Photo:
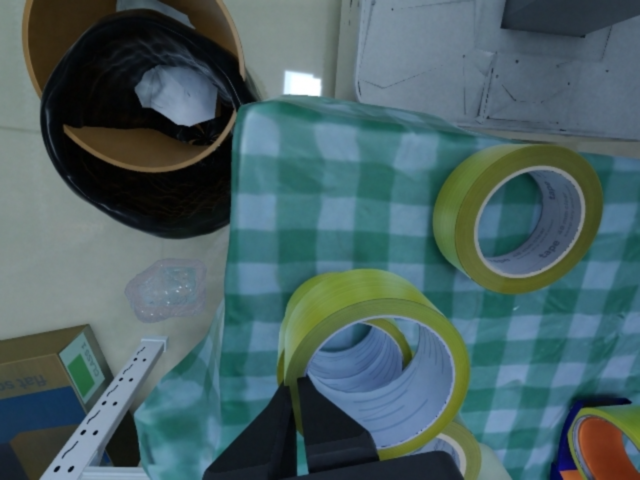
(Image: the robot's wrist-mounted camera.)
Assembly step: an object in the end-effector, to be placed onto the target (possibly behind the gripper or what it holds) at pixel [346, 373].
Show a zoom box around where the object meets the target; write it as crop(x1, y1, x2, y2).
crop(170, 90, 560, 480)
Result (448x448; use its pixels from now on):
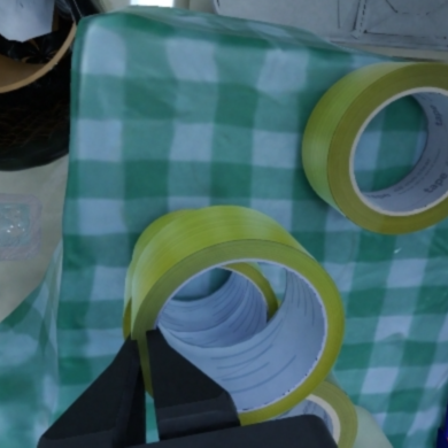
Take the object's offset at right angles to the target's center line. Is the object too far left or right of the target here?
right
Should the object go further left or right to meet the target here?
left
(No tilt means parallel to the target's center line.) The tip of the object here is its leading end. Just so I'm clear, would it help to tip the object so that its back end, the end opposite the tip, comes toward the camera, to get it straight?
No
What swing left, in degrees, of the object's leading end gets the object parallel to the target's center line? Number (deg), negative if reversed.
-1.4
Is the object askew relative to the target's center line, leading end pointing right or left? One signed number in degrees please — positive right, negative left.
-1.4
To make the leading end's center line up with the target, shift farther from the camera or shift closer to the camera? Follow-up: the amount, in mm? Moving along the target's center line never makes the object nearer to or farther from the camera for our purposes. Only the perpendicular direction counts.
27.6 mm farther
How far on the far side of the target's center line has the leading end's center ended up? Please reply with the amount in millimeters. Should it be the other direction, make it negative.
-27.6
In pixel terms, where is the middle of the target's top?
(202,325)
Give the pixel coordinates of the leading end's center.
(219,286)
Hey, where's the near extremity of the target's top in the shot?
(181,258)
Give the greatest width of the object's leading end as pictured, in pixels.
174
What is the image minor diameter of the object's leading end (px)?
151
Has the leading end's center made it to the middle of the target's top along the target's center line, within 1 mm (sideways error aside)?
No
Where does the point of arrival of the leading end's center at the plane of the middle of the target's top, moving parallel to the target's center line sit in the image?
(216,278)
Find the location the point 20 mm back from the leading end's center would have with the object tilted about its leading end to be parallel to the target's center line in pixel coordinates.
(228,311)
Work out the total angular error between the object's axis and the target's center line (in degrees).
3.0
